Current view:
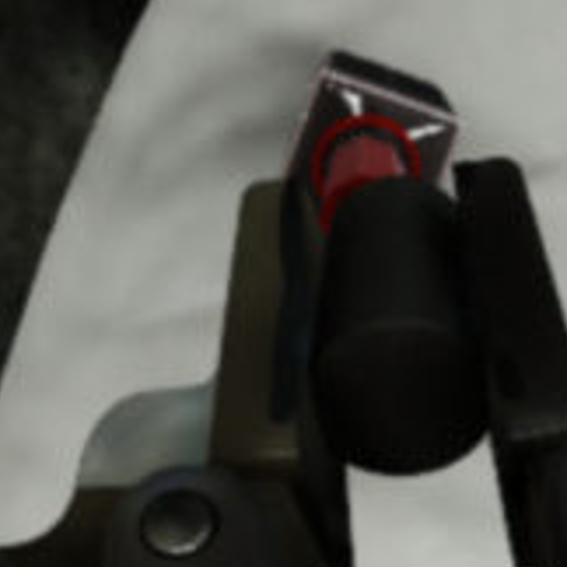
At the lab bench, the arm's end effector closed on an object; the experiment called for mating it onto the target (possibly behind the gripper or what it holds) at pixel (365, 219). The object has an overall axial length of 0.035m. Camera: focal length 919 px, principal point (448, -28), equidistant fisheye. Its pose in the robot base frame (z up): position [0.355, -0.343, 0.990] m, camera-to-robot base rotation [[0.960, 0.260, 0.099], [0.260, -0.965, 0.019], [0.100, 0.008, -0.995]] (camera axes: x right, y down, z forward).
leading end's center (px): (397, 239)
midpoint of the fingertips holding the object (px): (389, 238)
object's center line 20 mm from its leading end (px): (398, 321)
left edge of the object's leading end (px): (327, 244)
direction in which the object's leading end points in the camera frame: [-0.06, -0.14, 0.99]
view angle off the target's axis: 16 deg
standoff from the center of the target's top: 13.9 mm
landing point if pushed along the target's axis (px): (393, 209)
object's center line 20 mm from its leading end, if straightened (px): (407, 298)
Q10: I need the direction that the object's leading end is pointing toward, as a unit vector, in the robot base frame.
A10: [0.01, 0.14, -0.99]
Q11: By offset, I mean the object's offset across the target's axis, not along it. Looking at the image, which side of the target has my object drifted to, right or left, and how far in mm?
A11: Right, 3.8 mm
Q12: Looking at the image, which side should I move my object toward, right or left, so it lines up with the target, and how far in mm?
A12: Left, 3.8 mm
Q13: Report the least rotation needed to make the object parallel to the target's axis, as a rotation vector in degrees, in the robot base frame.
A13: [-8, 1, 0]
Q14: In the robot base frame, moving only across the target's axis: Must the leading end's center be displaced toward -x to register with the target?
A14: yes
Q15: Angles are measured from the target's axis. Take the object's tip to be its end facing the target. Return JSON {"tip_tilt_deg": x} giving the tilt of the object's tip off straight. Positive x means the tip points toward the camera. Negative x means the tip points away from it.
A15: {"tip_tilt_deg": 7}
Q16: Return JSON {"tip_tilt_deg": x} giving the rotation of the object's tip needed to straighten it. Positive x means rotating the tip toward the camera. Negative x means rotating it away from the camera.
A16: {"tip_tilt_deg": -7}
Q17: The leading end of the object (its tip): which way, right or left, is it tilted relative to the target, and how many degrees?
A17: Right, 3°
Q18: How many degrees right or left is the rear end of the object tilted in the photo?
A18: 3° left.
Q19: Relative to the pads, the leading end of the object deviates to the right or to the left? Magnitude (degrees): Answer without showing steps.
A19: 2 deg right
